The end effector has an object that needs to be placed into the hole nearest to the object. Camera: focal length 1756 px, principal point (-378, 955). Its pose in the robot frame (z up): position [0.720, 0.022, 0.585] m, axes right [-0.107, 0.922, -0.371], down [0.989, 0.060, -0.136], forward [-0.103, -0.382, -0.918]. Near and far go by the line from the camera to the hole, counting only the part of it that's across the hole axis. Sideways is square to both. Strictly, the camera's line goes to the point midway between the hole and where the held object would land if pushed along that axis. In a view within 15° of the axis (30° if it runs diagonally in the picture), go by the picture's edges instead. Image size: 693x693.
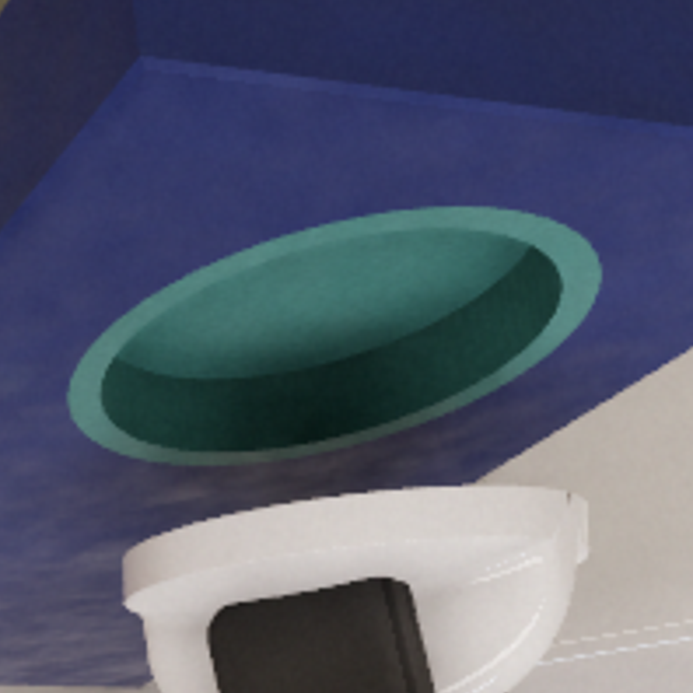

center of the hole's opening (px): (321, 353)
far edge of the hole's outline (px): (333, 438)
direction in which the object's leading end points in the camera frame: [-0.05, -1.00, -0.03]
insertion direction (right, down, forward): [-0.07, -0.98, 0.17]
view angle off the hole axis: 64.7°
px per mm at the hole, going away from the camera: 3.7
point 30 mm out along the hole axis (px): (355, 589)
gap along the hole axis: 23.6 mm
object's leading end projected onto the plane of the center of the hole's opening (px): (317, 353)
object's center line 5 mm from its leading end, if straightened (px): (349, 577)
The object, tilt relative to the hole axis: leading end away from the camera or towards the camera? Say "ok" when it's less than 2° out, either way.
towards
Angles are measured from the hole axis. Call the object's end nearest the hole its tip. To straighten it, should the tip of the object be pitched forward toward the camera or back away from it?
The tip should be pitched back away from the camera.
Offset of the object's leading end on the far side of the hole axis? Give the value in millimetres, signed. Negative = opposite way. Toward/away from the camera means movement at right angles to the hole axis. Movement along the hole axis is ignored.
-0.4
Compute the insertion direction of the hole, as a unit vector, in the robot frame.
[-0.98, -0.19, 0.00]
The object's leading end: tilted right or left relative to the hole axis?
right
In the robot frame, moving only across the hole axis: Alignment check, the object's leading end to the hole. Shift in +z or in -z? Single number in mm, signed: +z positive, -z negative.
-0.4
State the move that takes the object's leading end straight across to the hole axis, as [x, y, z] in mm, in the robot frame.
[-0.1, 0.5, -0.4]
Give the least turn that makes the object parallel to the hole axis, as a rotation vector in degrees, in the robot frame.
[2, -10, 5]
